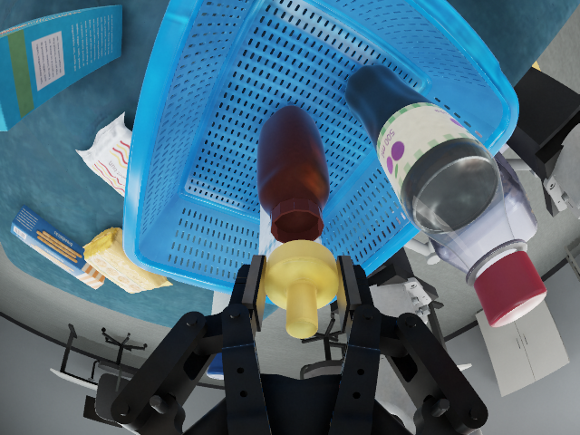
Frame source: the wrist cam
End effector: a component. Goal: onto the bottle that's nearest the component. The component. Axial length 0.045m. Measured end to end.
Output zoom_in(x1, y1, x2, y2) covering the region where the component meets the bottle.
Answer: zoom_in(160, 170, 370, 380)
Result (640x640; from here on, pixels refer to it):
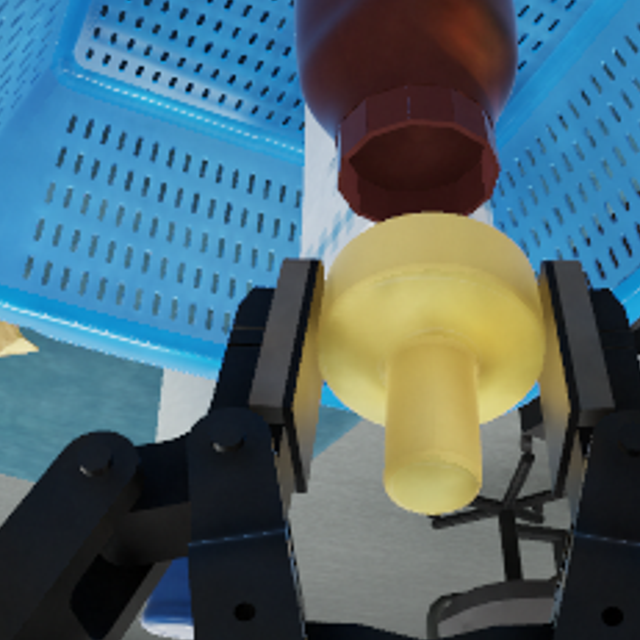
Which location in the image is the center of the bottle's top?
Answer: [418, 178]
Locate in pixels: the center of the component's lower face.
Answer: [430, 300]
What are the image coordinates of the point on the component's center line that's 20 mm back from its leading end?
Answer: [431, 375]
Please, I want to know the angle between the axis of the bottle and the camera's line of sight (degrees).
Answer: 47.5°
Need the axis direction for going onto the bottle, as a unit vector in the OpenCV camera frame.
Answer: [-0.05, -0.71, 0.71]
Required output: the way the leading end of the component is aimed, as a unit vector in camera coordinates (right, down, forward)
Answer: [0.02, -0.49, 0.87]
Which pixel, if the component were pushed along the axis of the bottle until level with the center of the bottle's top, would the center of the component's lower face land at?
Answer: [419, 184]
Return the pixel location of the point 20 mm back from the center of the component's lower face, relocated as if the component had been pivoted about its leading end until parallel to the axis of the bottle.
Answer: [439, 393]
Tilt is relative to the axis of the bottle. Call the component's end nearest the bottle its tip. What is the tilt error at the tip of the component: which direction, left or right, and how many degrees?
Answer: Right, 2.8°
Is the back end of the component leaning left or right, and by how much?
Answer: Left, 2.8°
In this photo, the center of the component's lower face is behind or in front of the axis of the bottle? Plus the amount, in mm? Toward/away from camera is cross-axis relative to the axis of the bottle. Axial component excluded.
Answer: behind, 1.7 mm
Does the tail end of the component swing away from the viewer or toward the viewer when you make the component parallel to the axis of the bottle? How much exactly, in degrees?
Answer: away, 16.1°
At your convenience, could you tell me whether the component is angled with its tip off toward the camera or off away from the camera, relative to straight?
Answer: Away
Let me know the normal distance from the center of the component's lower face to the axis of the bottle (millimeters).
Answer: 1.7 mm
